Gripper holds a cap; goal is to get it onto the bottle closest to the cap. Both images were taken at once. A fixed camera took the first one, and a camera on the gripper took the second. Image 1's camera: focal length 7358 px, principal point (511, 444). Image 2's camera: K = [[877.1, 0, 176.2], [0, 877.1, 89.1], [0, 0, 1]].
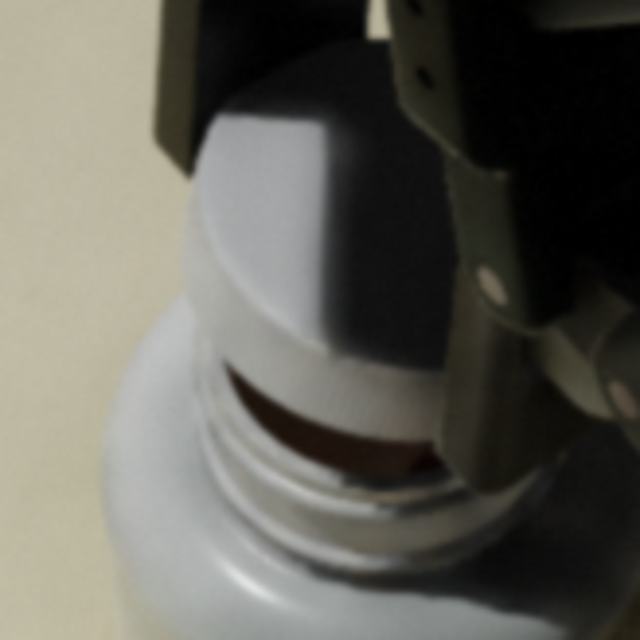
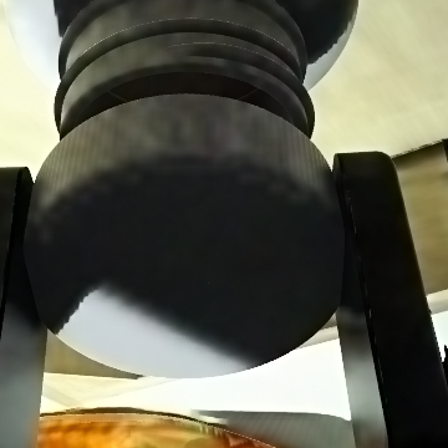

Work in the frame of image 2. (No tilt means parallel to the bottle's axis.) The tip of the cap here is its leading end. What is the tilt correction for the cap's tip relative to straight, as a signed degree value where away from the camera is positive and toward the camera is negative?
-13°
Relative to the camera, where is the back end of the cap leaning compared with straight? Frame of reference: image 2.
Toward the camera
